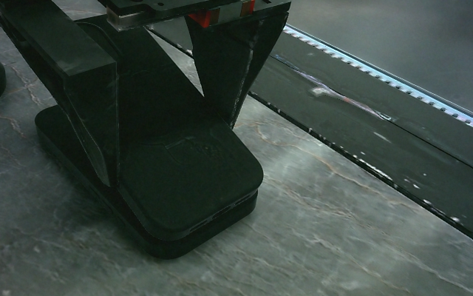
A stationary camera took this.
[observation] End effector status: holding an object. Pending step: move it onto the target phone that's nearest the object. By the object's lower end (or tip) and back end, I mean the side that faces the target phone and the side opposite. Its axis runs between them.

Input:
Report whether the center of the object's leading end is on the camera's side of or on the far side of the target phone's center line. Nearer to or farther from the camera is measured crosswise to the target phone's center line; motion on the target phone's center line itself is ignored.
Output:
camera's side
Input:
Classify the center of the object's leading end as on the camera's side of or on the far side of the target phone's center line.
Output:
camera's side
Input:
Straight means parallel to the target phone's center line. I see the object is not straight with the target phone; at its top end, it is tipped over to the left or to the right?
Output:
It is tipped to the right.
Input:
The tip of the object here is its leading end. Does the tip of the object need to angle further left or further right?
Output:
Further right
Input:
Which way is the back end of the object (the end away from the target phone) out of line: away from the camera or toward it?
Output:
Toward it
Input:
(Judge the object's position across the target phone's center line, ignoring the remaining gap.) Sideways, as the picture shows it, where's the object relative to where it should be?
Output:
Too far right
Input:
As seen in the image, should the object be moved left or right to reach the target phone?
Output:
Left
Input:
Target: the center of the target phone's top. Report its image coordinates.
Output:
[139, 147]
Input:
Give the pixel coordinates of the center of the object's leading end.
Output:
[140, 116]
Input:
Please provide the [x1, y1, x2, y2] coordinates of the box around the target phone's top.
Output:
[28, 82, 266, 250]
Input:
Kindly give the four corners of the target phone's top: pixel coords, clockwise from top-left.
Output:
[28, 112], [124, 82], [266, 188], [162, 250]
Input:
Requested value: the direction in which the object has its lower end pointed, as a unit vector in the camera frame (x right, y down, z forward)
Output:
[-0.32, 0.59, 0.74]
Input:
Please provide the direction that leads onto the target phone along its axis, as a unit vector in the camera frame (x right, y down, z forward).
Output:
[-0.09, 0.79, 0.60]
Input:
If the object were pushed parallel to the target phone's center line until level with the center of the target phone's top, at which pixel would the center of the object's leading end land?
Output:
[142, 150]
